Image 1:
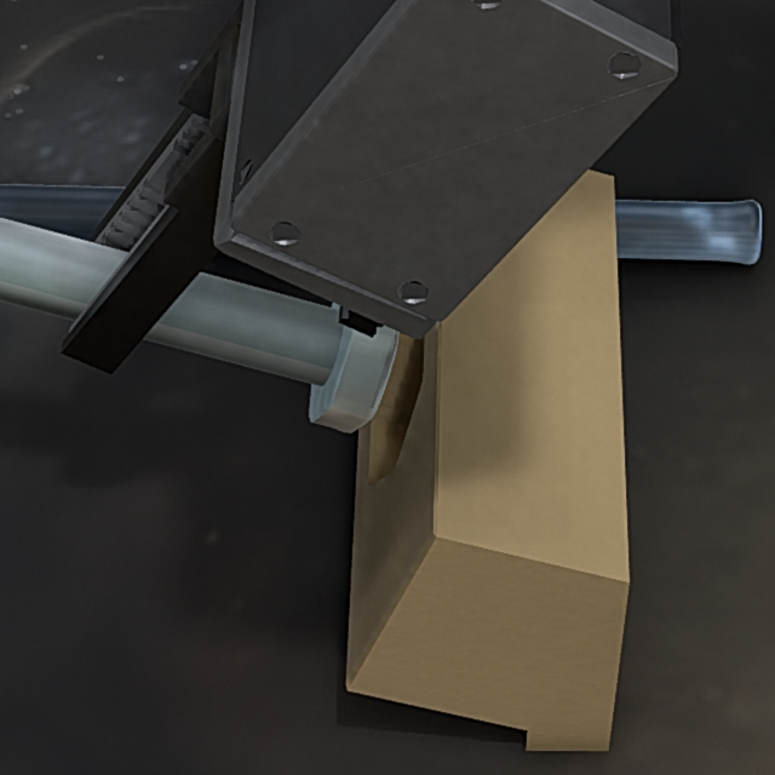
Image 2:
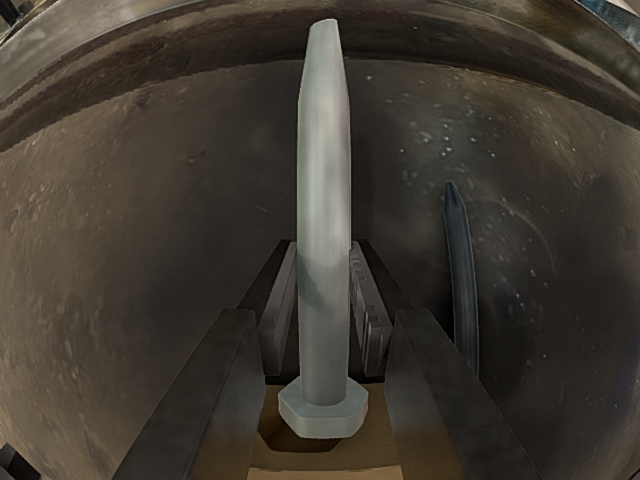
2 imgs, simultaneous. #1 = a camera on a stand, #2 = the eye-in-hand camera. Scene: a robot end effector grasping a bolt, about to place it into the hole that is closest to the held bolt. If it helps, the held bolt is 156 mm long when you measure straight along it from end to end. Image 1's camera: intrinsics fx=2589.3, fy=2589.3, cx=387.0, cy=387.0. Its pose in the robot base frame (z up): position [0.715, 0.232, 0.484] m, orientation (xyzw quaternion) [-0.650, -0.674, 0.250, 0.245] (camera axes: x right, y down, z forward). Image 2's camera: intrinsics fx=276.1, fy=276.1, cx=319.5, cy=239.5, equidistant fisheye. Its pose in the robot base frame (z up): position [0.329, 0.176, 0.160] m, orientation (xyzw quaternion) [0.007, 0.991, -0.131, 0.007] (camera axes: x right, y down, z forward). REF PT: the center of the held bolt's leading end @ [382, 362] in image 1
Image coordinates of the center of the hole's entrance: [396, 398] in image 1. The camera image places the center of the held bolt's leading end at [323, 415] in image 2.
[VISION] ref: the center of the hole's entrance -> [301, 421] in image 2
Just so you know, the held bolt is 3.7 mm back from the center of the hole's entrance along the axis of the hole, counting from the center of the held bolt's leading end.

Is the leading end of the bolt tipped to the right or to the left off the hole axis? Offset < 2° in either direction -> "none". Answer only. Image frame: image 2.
none
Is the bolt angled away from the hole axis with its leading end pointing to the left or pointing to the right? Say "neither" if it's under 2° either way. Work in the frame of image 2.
neither
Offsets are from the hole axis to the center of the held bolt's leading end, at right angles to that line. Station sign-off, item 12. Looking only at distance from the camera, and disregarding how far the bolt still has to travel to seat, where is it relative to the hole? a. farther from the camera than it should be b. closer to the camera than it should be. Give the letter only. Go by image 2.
b
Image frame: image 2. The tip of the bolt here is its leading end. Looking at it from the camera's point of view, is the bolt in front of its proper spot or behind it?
front
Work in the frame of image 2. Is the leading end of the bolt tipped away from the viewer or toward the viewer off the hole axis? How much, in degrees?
Away, 0.4°
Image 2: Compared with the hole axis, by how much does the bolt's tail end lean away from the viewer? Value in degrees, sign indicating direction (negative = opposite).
-0.4
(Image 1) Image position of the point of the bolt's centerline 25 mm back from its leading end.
[276, 333]
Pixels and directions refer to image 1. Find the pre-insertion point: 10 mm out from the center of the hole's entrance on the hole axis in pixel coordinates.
[353, 388]
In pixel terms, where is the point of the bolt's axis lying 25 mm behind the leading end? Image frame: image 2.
[323, 365]
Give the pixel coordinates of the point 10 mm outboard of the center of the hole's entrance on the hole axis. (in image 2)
[300, 403]
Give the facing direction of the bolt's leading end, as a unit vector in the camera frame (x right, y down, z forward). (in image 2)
[0.00, 1.00, 0.07]
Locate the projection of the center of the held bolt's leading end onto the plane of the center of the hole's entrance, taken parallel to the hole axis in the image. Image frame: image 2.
[323, 422]
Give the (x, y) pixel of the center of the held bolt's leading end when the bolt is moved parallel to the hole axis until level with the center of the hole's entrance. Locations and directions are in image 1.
[398, 366]
